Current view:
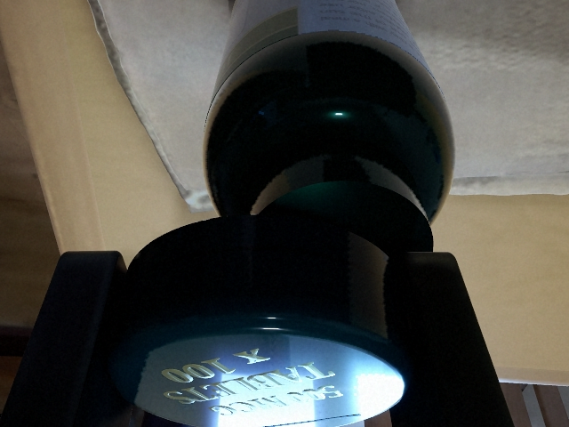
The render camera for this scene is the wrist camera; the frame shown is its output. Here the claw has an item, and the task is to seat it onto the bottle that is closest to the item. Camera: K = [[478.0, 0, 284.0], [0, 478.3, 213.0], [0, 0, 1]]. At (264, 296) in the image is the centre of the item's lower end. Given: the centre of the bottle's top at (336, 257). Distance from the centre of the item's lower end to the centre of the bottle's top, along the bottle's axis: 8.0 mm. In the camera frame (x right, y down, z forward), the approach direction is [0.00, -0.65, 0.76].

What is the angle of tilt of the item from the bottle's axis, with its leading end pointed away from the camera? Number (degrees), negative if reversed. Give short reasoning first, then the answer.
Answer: If it were straight, the item would be seen about 51° from end-on
It's seen about 60° from end-on
Its rear end leans 60 - 51 = 9° away from the camera, so its leading end points towards the camera
=> -9

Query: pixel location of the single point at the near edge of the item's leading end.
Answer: (251, 210)

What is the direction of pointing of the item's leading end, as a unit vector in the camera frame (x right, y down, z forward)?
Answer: [0.01, -0.77, 0.64]

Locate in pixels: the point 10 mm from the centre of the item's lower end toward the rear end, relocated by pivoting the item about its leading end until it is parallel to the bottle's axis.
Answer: (262, 356)

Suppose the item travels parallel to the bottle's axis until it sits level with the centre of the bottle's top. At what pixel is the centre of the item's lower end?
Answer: (266, 257)
